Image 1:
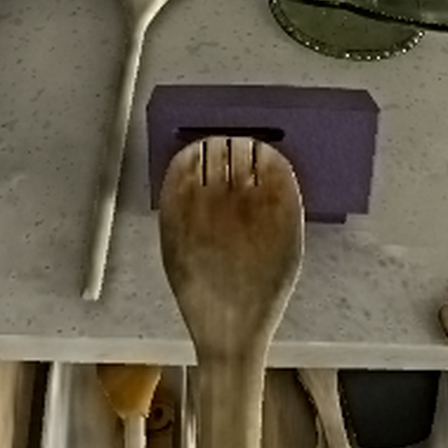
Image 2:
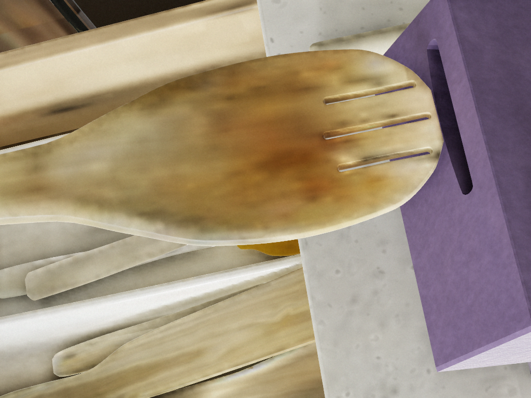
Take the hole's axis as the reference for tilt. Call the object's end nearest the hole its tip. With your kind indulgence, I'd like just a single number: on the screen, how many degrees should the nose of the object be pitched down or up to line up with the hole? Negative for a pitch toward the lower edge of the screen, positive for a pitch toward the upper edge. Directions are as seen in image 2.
-10°

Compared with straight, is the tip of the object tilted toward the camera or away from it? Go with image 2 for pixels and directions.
The tip is tilted 19° toward the camera.
